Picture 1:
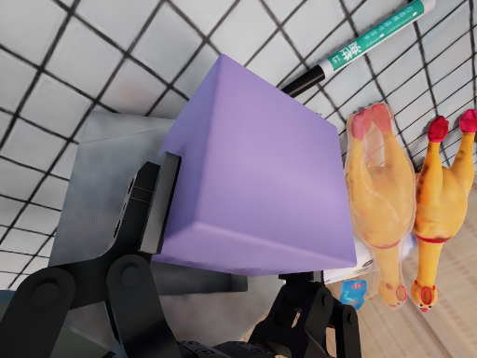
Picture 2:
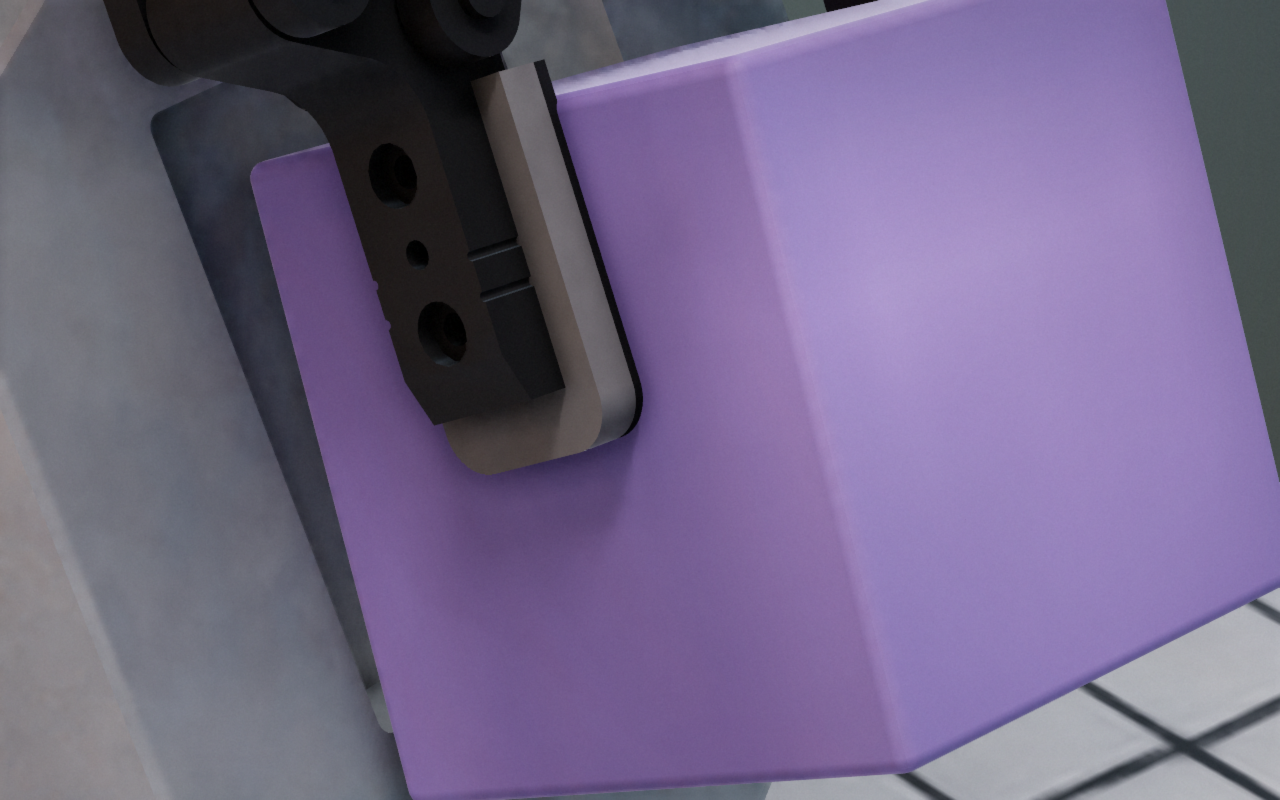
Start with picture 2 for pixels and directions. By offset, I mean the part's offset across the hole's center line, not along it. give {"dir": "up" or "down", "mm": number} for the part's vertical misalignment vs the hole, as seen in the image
{"dir": "down", "mm": 12.0}
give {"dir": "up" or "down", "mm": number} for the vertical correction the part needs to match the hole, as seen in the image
{"dir": "up", "mm": 12.0}
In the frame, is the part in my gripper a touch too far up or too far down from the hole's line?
down
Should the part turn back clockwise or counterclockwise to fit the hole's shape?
counterclockwise
